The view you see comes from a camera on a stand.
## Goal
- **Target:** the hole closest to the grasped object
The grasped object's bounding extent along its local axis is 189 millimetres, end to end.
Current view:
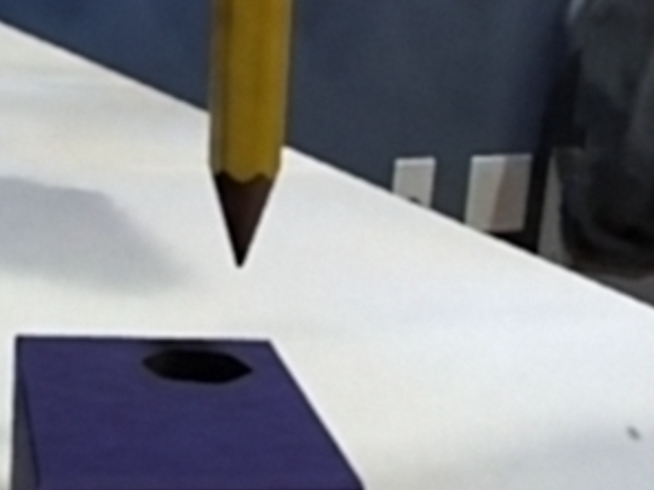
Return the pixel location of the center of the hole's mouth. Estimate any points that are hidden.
(197, 365)
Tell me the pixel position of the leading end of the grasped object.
(239, 267)
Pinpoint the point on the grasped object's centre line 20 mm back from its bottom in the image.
(248, 90)
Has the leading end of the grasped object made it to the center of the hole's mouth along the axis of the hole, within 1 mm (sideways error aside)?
no
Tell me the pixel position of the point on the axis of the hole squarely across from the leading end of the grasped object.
(204, 264)
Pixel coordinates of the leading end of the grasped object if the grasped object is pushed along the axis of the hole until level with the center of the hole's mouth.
(231, 369)
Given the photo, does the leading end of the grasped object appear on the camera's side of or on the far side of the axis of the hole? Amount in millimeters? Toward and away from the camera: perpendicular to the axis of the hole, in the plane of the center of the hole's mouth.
camera's side, 0.3 mm
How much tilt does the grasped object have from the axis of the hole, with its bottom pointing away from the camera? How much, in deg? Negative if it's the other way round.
2
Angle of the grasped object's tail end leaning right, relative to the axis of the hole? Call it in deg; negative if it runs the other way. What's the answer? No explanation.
-2
